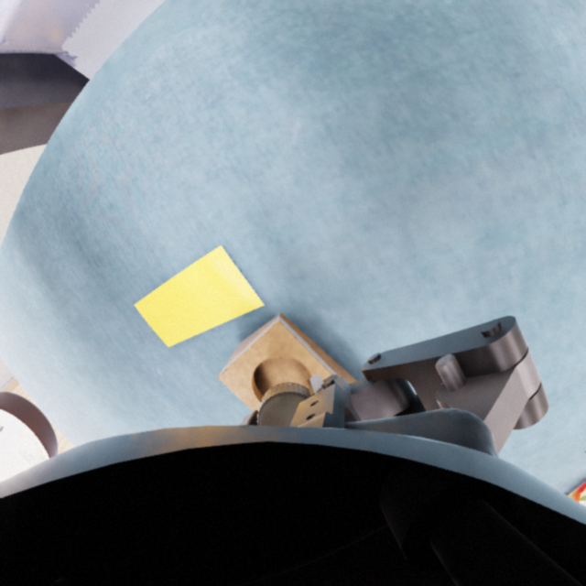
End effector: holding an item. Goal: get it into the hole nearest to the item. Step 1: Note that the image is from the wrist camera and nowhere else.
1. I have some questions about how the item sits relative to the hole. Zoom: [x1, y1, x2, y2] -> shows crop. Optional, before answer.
[230, 330, 380, 480]
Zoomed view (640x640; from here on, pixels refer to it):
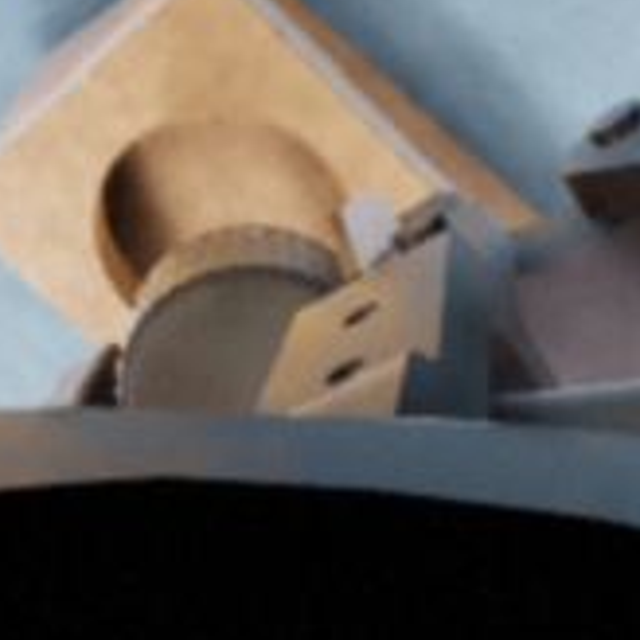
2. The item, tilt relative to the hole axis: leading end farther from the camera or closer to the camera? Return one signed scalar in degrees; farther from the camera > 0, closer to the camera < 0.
9
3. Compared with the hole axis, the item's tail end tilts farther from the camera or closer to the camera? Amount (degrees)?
Closer, 9 degrees
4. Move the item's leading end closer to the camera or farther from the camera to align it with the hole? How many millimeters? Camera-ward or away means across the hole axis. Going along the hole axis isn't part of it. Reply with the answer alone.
Closer, 4 mm
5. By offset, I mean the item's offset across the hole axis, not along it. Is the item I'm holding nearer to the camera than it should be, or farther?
It's farther than it should be.
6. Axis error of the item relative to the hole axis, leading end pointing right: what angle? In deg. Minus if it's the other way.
0
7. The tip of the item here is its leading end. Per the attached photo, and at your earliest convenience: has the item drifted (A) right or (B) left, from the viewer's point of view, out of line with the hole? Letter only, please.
A
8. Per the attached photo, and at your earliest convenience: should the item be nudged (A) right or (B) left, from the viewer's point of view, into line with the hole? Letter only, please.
B
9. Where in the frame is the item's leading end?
[257, 346]
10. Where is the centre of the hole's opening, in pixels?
[223, 234]
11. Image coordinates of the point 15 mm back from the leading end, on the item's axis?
[259, 388]
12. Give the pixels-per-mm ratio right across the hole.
7.4
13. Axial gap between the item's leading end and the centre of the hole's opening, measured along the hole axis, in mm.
27 mm
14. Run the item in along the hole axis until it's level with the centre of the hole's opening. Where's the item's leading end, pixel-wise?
[255, 260]
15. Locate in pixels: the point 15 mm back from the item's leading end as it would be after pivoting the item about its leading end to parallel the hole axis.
[259, 407]
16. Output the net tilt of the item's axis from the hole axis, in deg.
9 degrees
